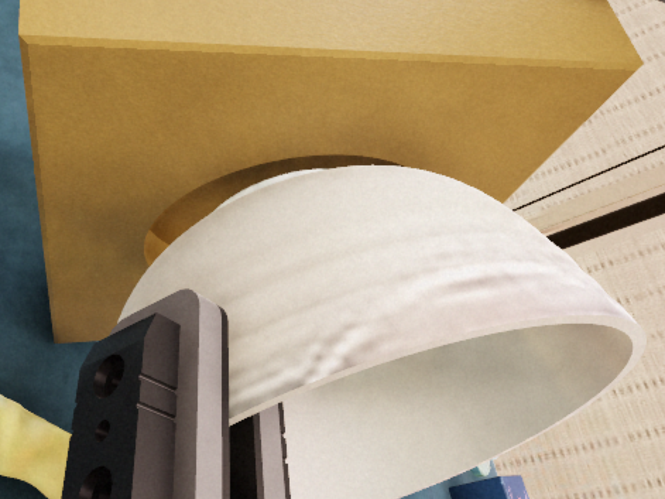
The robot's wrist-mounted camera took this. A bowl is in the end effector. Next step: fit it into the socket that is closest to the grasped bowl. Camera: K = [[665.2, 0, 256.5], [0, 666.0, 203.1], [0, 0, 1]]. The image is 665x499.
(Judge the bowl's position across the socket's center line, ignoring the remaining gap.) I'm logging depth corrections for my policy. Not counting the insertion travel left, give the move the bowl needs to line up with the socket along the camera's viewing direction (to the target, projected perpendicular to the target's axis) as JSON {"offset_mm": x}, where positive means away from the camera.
{"offset_mm": 18}
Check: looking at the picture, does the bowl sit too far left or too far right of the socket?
Too far left
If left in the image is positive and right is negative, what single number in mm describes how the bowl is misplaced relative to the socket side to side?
+1 mm
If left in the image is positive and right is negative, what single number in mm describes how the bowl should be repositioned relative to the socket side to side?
-1 mm
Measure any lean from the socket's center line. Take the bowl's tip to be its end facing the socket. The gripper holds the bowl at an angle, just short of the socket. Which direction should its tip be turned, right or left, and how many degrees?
Right, 8 degrees
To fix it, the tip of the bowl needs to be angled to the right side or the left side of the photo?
It needs to be angled to the right side.
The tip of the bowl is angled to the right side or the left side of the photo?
It is angled to the left side.
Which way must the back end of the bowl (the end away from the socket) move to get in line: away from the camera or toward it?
Away from the camera
